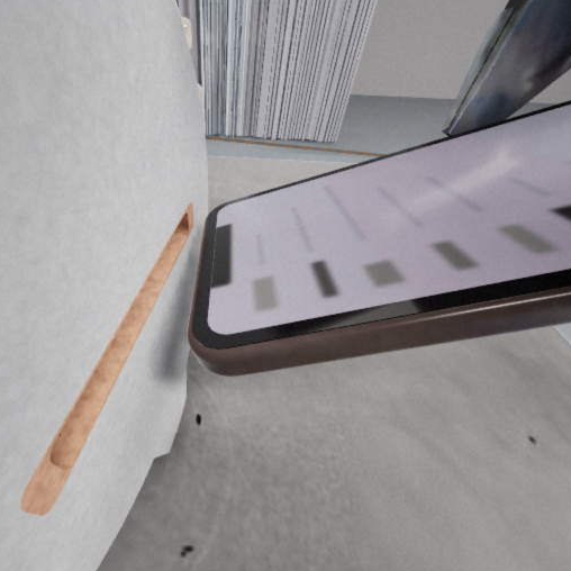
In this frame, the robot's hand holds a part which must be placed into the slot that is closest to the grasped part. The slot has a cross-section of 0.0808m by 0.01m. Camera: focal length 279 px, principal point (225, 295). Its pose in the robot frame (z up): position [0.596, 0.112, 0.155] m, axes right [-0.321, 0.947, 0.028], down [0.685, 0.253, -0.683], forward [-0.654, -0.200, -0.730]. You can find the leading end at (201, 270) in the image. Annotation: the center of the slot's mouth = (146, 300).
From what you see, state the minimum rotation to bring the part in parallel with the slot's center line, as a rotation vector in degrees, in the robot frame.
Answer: [-19, -2, -12]
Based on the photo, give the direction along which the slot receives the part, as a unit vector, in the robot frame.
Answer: [0.13, -0.99, 0.00]
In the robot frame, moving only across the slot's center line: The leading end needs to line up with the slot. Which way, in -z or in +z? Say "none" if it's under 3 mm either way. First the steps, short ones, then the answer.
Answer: Move down in the image ≈ 11.5 mm, along [0.72, 0.09, -0.69]
Move away from the camera ≈ -16.7 mm, along [-0.68, -0.09, -0.73]
z: 11.5 × -0.69 + -16.7 × -0.73 = 4.3 mm
Answer: +z
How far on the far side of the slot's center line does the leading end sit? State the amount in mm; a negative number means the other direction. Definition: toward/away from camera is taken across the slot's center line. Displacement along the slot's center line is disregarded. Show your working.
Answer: Leading end at (201, 270), slot at (146, 300)
Gap along the axis ≈ 10.1 mm
Pushed straight in, it lands at (171, 265)
Its miss has a component of 19.4 px away from the camera
Scale that way ≈ 1.16 px/mm
Offset = 19.4 / 1.16 = 16.7 mm
Answer: 16.7
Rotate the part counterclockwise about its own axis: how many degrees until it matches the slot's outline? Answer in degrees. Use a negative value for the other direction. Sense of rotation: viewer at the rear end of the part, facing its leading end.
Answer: 4
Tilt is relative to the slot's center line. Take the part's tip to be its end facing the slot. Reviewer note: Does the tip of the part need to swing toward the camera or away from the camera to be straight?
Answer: The tip needs to swing 6° toward the camera.
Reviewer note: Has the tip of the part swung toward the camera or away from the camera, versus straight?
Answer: The tip has swung 6° away from the camera.
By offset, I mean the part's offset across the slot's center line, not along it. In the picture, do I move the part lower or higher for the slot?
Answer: Move it lower in the picture.
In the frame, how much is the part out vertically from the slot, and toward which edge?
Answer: 11.5 mm, toward the top edge
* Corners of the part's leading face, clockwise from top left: (204, 213), (211, 231), (195, 366), (181, 344)
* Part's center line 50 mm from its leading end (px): (361, 230)
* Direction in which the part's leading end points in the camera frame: [-0.95, 0.21, 0.21]
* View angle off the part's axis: 74 degrees
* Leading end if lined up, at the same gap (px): (181, 306)
